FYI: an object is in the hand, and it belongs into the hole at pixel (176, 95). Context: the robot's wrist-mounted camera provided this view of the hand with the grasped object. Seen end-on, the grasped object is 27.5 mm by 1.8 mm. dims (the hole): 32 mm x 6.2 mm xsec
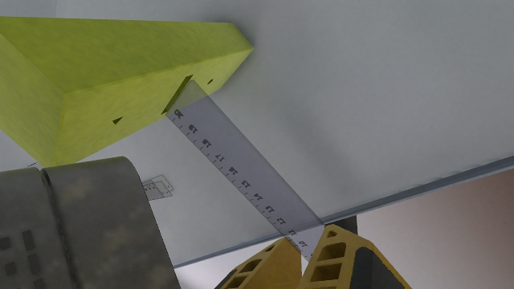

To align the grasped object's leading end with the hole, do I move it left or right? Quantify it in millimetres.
0 mm

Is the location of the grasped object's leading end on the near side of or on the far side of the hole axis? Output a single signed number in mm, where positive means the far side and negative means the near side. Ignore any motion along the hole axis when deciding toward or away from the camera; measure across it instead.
-12

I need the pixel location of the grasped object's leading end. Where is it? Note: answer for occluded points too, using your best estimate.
(177, 98)

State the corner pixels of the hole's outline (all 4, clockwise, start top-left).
(185, 76), (193, 74), (168, 111), (160, 115)

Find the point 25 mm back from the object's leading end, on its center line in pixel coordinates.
(214, 136)

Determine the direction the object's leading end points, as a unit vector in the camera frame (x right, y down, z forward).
[-0.66, -0.73, -0.17]

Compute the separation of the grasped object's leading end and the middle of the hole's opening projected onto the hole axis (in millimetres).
5 mm
